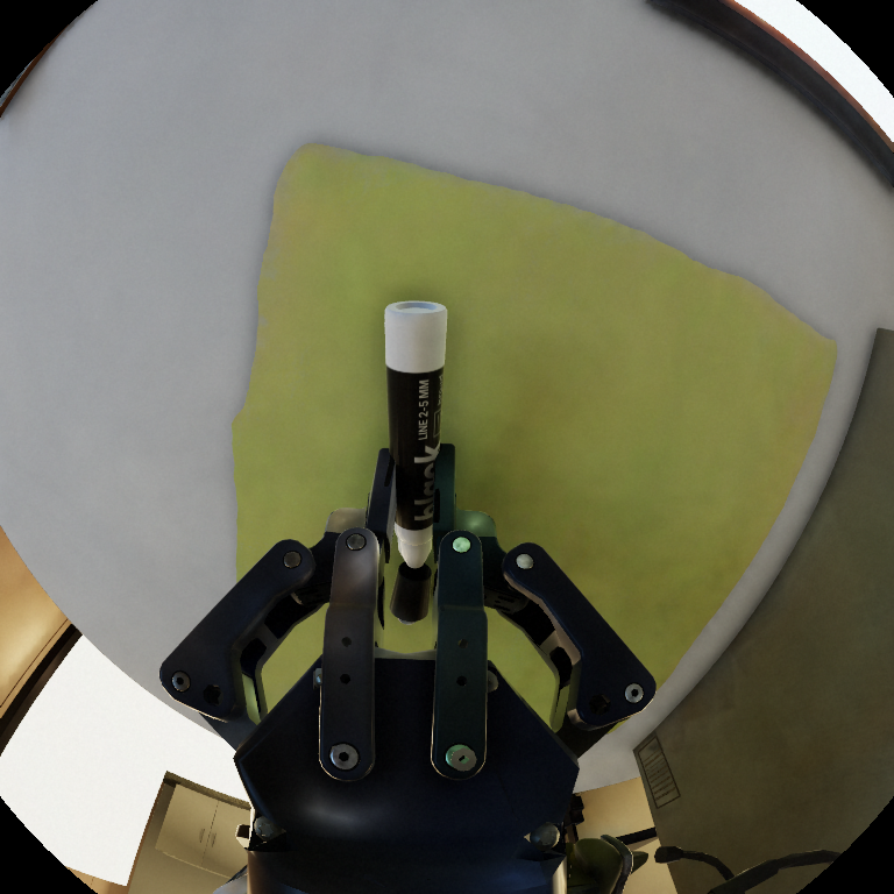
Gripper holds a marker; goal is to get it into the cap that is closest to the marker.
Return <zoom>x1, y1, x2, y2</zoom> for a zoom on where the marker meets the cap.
<zoom>340, 450, 500, 610</zoom>
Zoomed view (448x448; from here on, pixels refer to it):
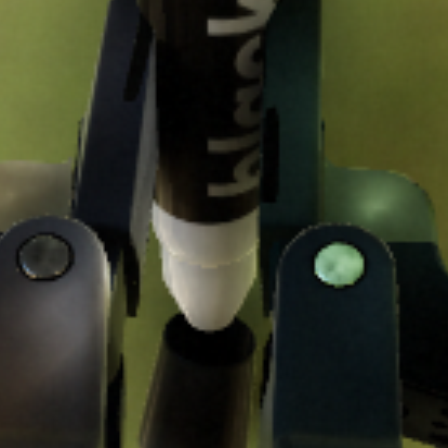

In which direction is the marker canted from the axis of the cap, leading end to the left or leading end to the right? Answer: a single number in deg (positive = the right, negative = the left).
+6

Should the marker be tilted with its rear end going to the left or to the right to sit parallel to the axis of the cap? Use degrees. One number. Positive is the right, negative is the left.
+6

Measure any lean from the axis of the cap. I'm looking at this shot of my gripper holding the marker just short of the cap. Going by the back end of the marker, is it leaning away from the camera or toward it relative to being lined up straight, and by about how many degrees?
Toward the camera, 14°

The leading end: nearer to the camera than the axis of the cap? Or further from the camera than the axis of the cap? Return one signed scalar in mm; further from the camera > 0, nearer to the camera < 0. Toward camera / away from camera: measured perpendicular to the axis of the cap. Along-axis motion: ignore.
+3

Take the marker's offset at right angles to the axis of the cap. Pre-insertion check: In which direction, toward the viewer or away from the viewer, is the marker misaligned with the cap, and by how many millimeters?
Away from the viewer, 3 mm

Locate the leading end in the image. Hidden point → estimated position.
(209, 311)

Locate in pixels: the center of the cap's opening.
(209, 338)

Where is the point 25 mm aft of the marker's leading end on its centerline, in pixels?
(208, 199)

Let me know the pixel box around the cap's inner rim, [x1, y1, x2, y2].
[164, 310, 254, 367]

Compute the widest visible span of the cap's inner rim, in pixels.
92

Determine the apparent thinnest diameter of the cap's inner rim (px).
56

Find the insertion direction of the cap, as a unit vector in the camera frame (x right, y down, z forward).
[-0.17, 0.93, 0.33]

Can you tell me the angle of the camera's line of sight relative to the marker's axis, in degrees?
40

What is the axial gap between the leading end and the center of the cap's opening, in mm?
3

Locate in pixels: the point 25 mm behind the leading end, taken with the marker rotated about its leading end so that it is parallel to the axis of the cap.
(231, 178)

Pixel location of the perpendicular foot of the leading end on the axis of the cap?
(212, 323)

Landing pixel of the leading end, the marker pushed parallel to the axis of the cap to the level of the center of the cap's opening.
(207, 326)
